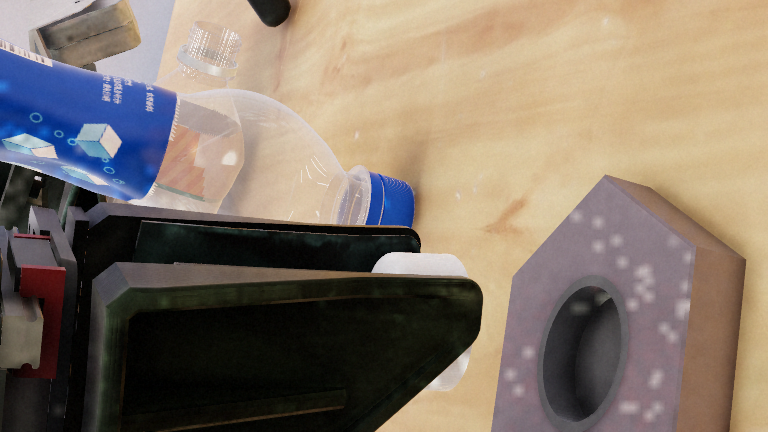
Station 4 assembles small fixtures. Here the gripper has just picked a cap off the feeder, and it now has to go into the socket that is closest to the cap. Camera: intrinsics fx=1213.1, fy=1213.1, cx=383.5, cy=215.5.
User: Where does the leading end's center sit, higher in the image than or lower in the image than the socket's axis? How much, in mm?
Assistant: 0.3 mm higher
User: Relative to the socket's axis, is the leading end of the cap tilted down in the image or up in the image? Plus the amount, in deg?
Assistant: 10° up
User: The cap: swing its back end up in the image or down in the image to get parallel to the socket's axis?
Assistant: up
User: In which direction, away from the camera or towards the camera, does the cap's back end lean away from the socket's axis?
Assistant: away
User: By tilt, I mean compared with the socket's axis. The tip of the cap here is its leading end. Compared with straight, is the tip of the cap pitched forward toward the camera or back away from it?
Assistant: The tip is pitched forward toward the camera.
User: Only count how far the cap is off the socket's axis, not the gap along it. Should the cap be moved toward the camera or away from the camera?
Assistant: toward the camera
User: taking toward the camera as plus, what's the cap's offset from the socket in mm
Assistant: -5.2 mm
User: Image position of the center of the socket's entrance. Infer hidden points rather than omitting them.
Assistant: [580, 353]
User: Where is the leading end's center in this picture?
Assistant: [445, 322]
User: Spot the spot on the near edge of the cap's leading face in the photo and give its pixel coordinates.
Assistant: [474, 328]
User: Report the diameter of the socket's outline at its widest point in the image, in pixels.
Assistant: 138
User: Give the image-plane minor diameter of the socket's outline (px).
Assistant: 75
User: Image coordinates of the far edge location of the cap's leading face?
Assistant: [420, 316]
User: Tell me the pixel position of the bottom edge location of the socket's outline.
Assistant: [566, 421]
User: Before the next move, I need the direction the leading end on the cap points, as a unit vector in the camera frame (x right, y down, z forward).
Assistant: [0.94, 0.06, 0.35]
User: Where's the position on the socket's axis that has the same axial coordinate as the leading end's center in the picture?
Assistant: [455, 325]
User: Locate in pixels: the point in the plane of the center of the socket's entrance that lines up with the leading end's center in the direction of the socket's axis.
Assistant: [568, 349]
